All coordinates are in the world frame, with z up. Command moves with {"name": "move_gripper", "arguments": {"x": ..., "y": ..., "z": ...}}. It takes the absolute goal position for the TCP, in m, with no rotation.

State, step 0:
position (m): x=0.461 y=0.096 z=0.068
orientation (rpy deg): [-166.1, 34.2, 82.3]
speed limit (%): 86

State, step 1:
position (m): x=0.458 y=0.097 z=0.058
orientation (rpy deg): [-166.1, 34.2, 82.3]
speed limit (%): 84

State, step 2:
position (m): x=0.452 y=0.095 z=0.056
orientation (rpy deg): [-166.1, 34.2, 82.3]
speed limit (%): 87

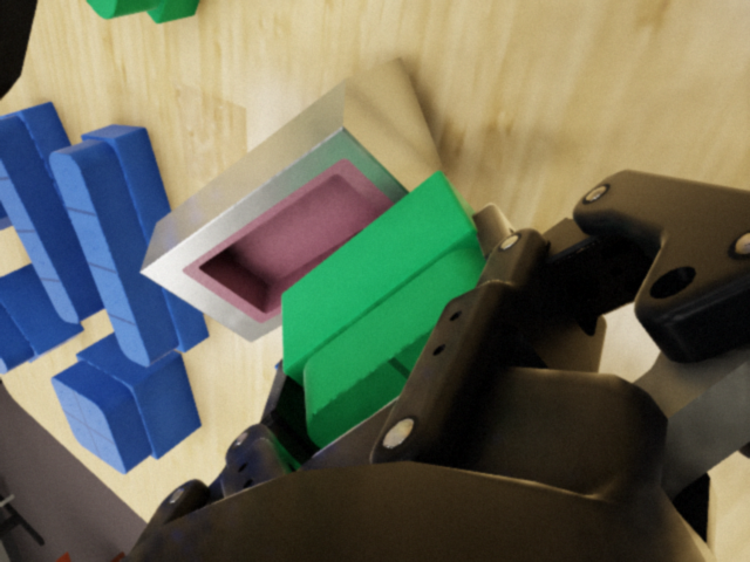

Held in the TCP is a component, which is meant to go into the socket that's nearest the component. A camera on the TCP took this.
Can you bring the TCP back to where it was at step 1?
{"name": "move_gripper", "arguments": {"x": 0.458, "y": 0.097, "z": 0.058}}
